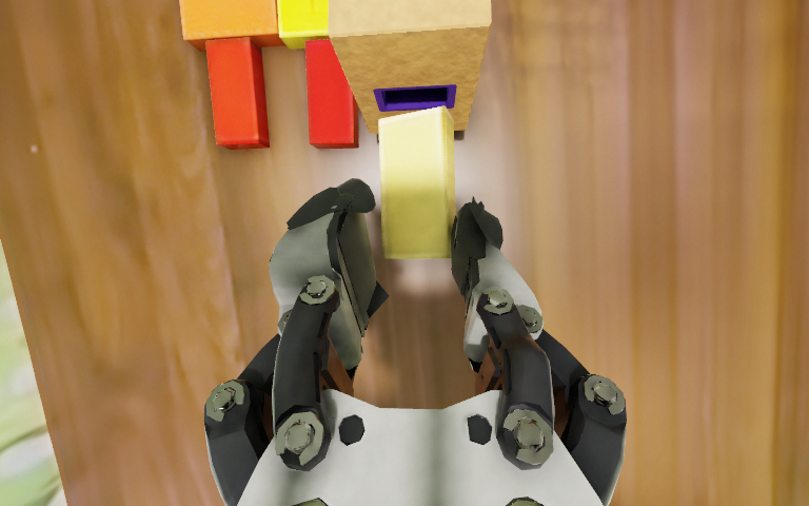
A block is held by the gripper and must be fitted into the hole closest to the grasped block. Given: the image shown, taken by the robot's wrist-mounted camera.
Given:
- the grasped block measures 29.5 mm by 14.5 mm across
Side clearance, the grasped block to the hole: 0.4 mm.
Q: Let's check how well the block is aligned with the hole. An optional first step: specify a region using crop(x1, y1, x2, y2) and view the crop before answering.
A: crop(250, 40, 590, 380)
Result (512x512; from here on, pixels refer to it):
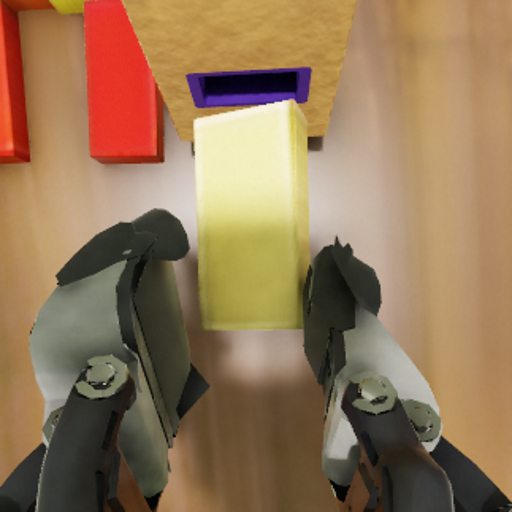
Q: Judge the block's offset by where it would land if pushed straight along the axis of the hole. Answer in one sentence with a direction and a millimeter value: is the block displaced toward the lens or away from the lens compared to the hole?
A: It is displaced 12 mm toward the lens.
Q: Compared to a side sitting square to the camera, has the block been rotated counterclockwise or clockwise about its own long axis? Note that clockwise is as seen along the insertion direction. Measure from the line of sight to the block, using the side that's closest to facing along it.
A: counterclockwise
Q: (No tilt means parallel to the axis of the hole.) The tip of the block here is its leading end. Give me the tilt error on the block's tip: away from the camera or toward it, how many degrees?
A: Toward the camera, 6°
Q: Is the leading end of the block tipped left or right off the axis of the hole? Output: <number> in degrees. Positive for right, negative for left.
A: -1
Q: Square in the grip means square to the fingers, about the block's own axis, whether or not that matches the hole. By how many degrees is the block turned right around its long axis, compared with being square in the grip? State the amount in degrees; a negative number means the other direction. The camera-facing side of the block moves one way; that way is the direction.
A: -20
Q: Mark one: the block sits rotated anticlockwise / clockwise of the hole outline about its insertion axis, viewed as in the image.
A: anticlockwise
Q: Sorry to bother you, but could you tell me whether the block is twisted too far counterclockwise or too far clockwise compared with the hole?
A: Counterclockwise
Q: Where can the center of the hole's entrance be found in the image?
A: (249, 89)
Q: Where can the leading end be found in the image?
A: (250, 118)
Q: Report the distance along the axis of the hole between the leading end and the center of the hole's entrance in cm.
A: 1.6 cm
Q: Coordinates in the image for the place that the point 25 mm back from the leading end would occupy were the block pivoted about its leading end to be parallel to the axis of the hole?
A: (250, 204)
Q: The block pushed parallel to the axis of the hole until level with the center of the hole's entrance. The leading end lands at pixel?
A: (250, 63)
